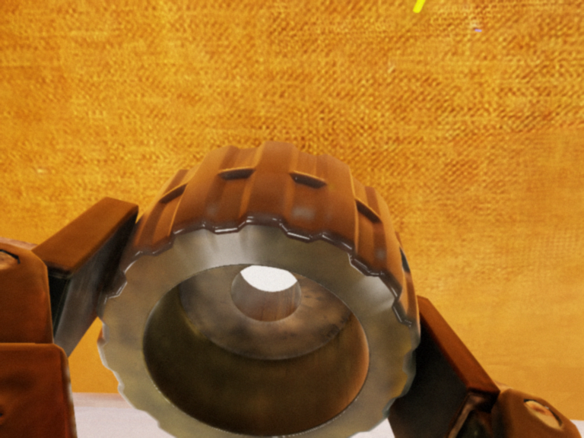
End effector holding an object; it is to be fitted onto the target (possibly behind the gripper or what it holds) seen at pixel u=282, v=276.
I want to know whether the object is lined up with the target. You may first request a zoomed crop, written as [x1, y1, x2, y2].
[130, 78, 490, 438]
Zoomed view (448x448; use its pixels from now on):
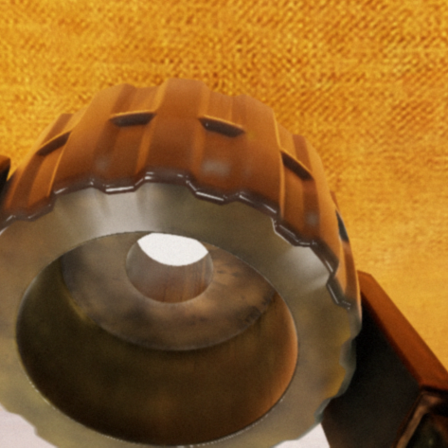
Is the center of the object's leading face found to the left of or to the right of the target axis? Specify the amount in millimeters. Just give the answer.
3 mm left
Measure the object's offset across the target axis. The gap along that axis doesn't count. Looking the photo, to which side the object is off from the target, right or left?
Left
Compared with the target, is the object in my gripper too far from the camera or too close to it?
It's too close to the camera.
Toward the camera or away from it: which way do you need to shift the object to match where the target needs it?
Away
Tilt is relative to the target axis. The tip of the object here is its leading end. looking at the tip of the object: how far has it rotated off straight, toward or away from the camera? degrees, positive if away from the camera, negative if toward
-5°
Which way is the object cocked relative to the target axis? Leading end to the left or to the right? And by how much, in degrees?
1° right
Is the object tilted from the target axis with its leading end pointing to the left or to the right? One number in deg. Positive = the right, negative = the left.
1
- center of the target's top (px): [189, 246]
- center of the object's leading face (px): [175, 230]
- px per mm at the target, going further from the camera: 4.3
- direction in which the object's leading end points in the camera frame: [0.05, -0.46, 0.88]
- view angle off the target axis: 30°
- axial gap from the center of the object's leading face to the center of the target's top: 5 mm
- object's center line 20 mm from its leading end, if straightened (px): [167, 290]
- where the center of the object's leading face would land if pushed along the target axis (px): [177, 218]
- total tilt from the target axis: 5°
